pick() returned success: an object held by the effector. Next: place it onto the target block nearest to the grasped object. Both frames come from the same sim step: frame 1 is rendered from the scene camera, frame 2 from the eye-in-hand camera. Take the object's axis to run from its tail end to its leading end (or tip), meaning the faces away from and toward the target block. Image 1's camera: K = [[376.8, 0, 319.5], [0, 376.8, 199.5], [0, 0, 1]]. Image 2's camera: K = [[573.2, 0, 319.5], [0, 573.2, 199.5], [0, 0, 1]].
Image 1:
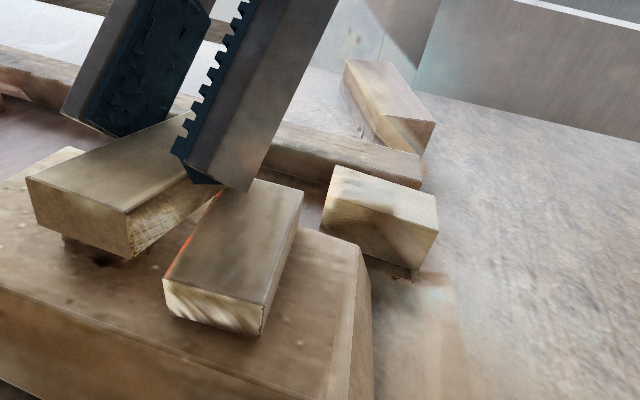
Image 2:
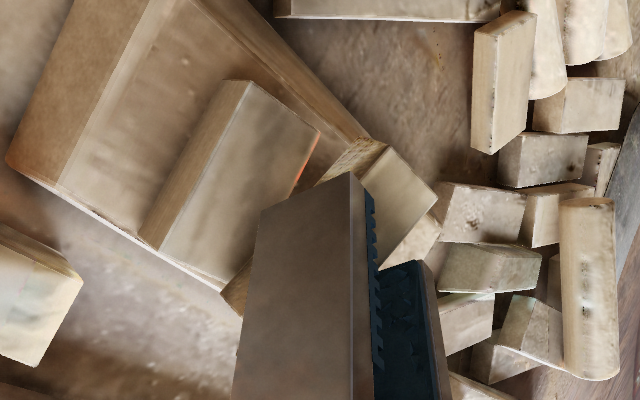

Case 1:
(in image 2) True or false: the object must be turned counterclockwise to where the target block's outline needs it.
True

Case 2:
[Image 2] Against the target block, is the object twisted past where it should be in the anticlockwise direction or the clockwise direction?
clockwise

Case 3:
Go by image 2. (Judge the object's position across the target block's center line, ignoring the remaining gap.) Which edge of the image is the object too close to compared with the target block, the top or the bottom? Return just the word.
bottom

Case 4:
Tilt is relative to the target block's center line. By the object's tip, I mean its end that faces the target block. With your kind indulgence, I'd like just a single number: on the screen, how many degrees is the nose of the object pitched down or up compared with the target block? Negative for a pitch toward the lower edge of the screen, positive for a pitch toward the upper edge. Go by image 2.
+5.9°

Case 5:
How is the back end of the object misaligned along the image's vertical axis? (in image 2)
Tilted down

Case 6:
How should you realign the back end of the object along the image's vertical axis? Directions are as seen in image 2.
Tilt it up

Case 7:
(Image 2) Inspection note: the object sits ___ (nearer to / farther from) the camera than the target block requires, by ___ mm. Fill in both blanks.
Farther from, 21.1 mm

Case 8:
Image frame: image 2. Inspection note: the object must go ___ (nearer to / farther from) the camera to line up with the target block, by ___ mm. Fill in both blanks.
Nearer to, 21.1 mm

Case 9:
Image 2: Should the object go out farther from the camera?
No
